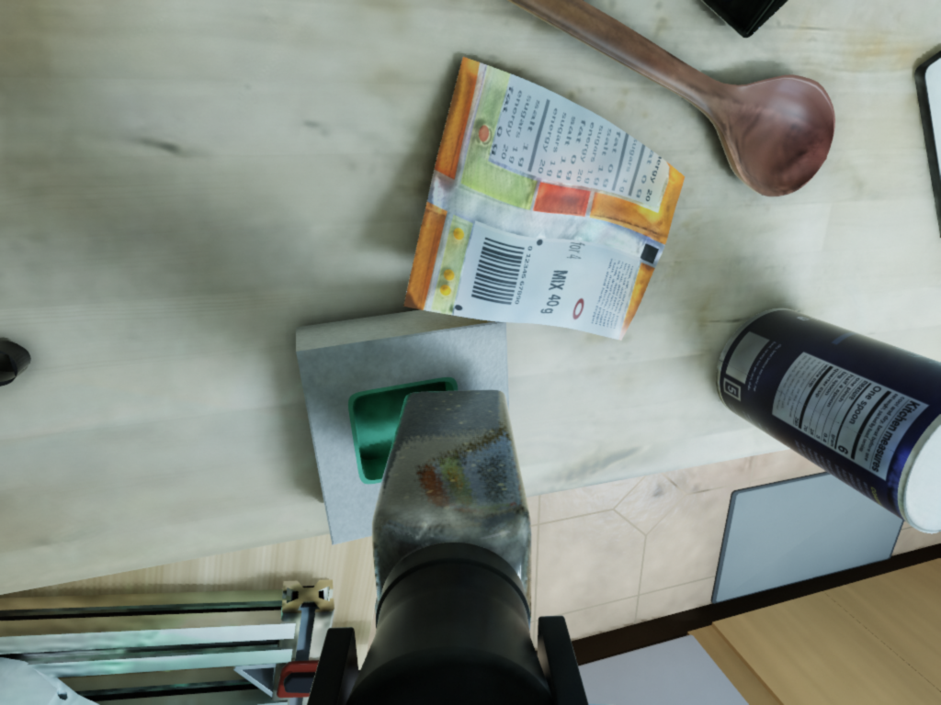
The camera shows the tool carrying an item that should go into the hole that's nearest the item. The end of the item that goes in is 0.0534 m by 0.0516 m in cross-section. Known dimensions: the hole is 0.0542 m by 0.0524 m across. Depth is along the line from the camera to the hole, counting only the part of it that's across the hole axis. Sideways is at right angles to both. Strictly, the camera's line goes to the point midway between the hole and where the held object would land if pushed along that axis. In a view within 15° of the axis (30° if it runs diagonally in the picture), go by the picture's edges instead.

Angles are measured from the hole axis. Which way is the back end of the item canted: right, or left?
It's canted left.
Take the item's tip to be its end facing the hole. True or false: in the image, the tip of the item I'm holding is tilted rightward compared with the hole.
True
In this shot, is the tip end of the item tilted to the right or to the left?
It's tilted to the right.
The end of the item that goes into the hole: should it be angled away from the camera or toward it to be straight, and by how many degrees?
Toward the camera, 10°
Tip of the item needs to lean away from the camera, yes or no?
No
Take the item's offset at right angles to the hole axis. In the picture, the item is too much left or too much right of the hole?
Too much right
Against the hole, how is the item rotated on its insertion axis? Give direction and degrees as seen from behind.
Clockwise 2°
